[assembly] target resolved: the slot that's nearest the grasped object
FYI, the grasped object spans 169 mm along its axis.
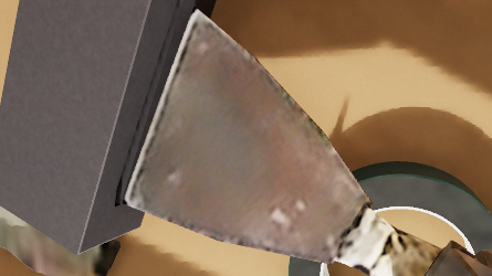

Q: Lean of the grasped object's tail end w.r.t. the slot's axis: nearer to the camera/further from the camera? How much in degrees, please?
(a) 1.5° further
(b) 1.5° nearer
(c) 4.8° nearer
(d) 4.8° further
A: d
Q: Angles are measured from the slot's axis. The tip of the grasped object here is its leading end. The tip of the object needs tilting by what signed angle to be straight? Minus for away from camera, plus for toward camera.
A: -4.8°
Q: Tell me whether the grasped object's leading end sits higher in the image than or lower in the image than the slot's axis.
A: higher
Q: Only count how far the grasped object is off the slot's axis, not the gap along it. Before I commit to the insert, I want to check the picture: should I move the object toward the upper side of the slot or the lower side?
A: Move it toward the lower side in the picture.
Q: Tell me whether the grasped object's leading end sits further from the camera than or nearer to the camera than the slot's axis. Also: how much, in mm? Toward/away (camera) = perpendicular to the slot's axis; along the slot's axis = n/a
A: further, 2 mm
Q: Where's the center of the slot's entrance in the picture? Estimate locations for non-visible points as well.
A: (145, 109)
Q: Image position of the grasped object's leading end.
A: (154, 112)
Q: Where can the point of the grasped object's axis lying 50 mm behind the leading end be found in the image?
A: (282, 187)
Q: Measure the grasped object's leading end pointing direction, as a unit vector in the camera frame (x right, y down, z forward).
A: [-0.86, -0.51, 0.03]
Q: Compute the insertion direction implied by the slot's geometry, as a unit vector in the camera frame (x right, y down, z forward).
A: [-0.86, -0.50, 0.12]
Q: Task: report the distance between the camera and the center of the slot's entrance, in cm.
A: 16.8 cm
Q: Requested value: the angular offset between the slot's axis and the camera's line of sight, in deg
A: 57.3°
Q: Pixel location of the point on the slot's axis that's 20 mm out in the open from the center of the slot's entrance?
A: (194, 138)
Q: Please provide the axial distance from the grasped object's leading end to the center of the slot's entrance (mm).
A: 2 mm
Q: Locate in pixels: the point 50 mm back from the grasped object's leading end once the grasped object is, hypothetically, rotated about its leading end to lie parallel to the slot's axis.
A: (280, 186)
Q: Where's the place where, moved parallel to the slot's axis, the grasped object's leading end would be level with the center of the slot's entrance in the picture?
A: (149, 109)
